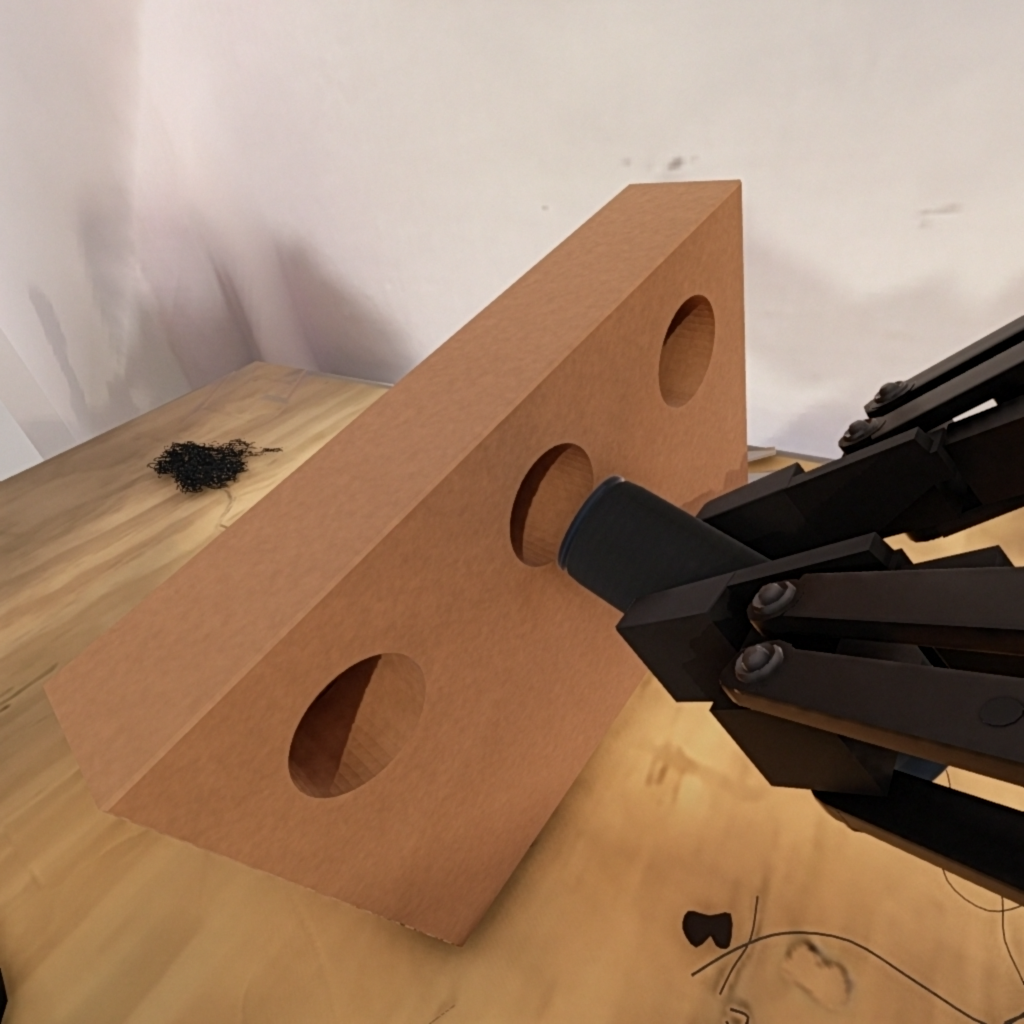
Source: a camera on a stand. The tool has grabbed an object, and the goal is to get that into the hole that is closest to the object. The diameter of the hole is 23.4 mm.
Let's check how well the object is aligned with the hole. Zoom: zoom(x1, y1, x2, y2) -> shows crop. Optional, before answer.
zoom(470, 390, 730, 650)
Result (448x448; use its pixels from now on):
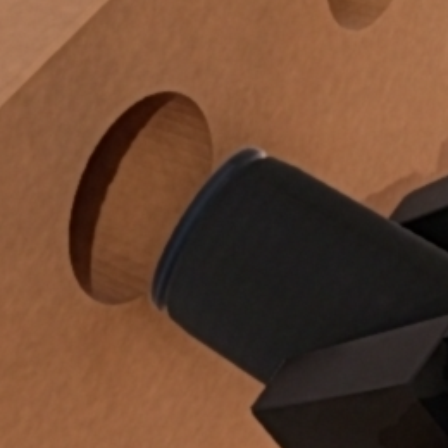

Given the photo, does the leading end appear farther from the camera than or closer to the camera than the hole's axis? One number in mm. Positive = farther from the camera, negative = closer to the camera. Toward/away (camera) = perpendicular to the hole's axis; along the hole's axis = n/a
+3.2

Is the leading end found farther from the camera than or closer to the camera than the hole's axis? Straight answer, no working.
farther

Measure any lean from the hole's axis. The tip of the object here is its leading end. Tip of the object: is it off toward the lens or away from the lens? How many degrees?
Toward the lens, 16°

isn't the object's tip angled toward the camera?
yes

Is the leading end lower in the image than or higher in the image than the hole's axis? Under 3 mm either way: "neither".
neither

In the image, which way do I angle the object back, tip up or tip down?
Tip down

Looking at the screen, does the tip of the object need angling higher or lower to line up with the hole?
Lower
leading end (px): (203, 227)
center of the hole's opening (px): (145, 200)
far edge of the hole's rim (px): (199, 222)
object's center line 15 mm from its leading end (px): (331, 305)
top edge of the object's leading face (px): (253, 145)
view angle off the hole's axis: 56°
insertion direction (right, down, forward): [-0.72, -0.32, 0.61]
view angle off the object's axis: 76°
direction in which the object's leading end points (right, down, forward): [-0.79, -0.51, 0.35]
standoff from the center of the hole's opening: 5.8 mm
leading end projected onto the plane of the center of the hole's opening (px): (159, 209)
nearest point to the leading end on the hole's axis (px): (190, 218)
